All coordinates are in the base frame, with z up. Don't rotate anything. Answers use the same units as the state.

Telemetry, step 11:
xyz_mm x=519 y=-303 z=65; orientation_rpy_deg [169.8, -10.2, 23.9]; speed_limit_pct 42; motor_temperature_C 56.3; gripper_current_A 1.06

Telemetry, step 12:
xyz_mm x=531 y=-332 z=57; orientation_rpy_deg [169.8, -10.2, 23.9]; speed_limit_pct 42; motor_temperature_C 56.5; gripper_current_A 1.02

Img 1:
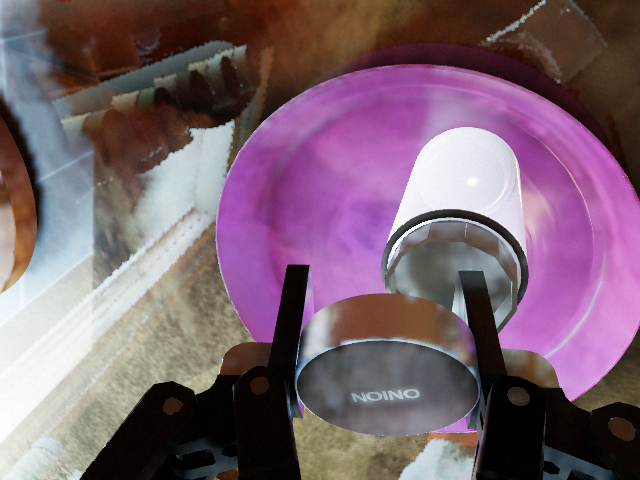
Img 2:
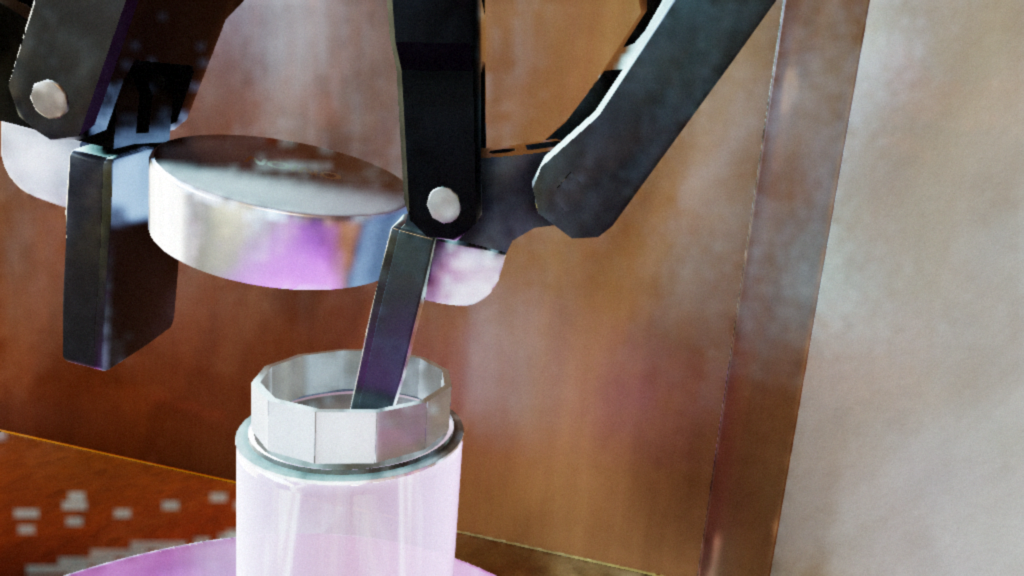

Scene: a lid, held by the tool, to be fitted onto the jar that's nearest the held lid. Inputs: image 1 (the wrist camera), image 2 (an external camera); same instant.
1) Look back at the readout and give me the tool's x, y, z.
x=531 y=-332 z=57
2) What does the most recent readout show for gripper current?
1.02 A
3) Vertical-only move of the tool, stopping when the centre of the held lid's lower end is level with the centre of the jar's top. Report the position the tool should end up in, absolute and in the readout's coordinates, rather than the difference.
x=531 y=-332 z=30
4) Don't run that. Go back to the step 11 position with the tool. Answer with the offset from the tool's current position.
x=-12 y=29 z=8
